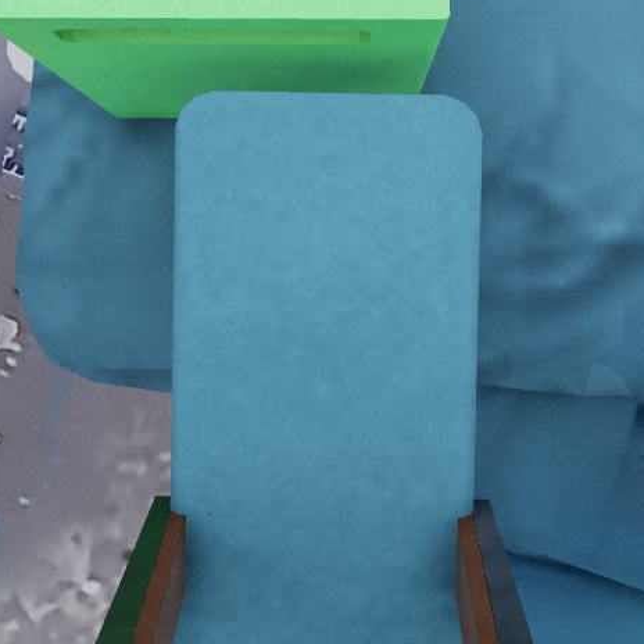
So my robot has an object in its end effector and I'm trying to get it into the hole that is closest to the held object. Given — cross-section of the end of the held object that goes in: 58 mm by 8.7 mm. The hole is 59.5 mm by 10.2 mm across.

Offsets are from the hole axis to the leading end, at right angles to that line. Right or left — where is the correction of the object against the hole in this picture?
Left
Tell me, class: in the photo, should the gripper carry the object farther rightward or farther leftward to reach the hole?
It should carry it farther leftward.
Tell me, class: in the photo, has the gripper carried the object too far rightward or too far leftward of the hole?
It has carried it too far rightward.
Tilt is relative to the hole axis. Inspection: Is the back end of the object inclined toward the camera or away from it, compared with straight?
The back end is inclined 13° away from the camera.
